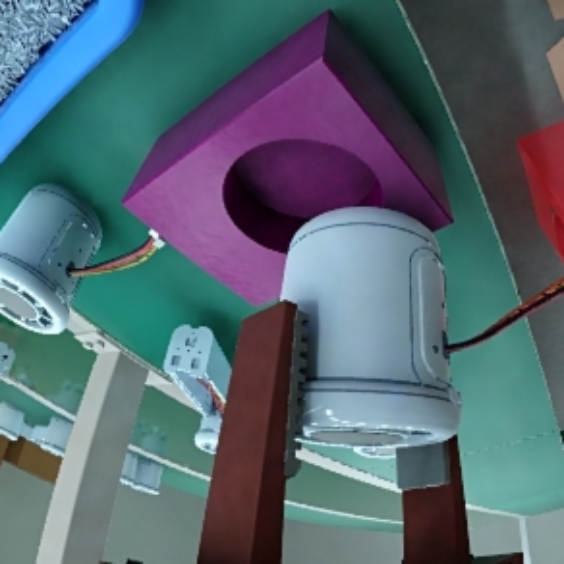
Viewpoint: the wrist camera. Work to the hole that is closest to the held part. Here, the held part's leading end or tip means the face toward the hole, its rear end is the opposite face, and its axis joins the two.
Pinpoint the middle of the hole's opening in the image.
(302, 204)

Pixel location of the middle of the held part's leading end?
(364, 247)

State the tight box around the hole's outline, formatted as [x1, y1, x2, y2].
[222, 138, 383, 256]

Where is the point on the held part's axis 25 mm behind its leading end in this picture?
(362, 314)

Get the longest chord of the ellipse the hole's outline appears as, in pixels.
162

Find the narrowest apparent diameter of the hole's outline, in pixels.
116

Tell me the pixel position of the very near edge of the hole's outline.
(300, 137)

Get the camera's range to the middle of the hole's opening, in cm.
14.0 cm

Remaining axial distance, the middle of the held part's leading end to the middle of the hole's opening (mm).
4.1 mm

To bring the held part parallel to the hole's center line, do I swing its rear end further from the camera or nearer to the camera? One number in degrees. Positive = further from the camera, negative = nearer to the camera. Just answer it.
-8.7

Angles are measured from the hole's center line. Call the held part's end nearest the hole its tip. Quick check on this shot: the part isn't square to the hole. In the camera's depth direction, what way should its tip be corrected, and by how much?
Away from the camera, 8.7°

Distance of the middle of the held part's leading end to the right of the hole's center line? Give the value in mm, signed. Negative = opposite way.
21.4

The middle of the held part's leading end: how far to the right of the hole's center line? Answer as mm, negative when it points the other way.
21.4

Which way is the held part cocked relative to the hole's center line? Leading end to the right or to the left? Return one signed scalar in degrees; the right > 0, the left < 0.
2.0

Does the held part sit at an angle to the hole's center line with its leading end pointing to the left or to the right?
Right

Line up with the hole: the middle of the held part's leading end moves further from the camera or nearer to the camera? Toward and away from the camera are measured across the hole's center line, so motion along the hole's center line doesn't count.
Nearer
